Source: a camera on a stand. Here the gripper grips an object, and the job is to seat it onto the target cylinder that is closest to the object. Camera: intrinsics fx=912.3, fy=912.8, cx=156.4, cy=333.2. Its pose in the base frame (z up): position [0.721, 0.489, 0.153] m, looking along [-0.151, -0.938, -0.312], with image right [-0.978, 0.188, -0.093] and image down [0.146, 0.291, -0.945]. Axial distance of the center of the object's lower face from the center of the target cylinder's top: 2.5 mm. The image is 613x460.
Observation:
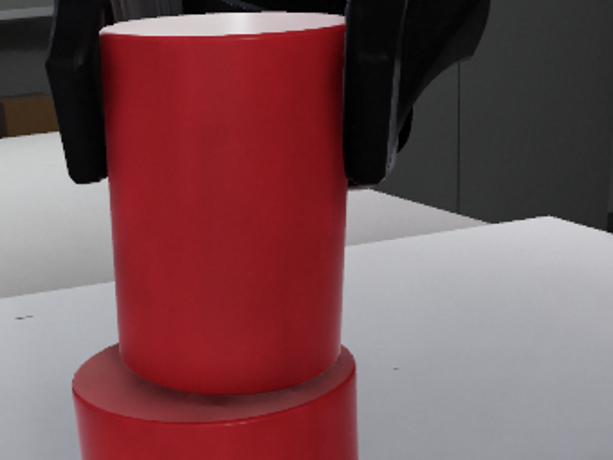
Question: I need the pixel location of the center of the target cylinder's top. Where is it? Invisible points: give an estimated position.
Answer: (211, 365)

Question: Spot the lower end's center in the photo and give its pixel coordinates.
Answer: (228, 346)

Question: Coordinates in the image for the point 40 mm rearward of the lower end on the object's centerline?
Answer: (226, 89)

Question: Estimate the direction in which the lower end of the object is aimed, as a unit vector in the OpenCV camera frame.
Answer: [0.04, 0.92, 0.40]

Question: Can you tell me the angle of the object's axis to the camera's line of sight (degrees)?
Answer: 66 degrees

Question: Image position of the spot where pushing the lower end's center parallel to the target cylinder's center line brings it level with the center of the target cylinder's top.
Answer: (229, 361)

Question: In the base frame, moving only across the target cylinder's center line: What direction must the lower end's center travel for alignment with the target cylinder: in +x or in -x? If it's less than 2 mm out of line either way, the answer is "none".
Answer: +x

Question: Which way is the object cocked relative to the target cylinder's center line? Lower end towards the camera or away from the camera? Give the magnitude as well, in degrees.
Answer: Away, 5 degrees

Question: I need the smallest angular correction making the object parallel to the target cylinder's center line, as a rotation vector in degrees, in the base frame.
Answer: [6, 2, 0]

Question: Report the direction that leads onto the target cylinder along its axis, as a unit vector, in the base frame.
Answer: [0.00, 0.00, -1.00]

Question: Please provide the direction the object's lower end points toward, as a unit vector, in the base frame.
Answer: [0.03, -0.10, -0.99]

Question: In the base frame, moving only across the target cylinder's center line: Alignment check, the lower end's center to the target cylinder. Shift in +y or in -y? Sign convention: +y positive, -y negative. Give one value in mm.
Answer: +0.5

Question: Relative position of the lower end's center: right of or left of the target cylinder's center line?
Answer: Right

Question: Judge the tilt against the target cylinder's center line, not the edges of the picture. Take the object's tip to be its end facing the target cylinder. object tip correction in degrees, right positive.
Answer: 3

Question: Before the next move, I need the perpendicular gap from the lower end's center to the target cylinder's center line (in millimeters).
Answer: 3.1 mm
